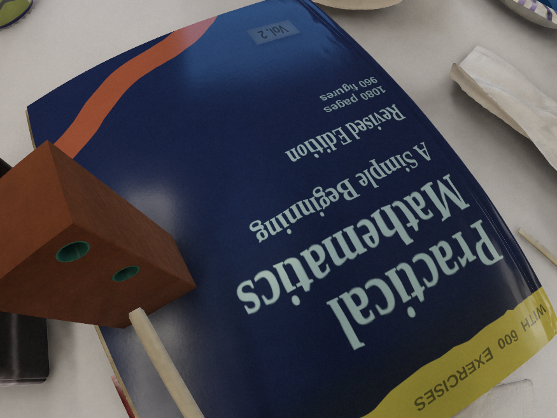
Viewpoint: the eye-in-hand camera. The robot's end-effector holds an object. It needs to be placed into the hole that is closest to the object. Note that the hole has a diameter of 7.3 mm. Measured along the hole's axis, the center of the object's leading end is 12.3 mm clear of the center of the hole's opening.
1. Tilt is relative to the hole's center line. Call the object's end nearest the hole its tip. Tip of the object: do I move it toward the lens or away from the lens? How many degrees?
Away from the lens, 17°
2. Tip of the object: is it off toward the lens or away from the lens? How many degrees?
Toward the lens, 17°
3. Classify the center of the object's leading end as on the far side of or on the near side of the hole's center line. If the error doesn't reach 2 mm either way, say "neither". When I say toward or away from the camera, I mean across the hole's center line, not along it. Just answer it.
near side
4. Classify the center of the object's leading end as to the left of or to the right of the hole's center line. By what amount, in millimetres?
left, 1.8 mm
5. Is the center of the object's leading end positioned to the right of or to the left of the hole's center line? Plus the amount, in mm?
left, 1.8 mm
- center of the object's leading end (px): (134, 310)
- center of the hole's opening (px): (125, 273)
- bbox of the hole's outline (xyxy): [113, 266, 137, 280]
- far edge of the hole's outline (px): (127, 278)
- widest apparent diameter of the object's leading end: 17 px
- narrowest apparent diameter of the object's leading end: 0 px
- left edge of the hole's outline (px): (114, 279)
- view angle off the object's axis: 90°
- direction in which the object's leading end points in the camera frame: [-0.45, -0.89, -0.11]
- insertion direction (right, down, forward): [-0.46, -0.87, 0.20]
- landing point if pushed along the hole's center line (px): (117, 270)
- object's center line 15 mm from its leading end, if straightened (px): (157, 362)
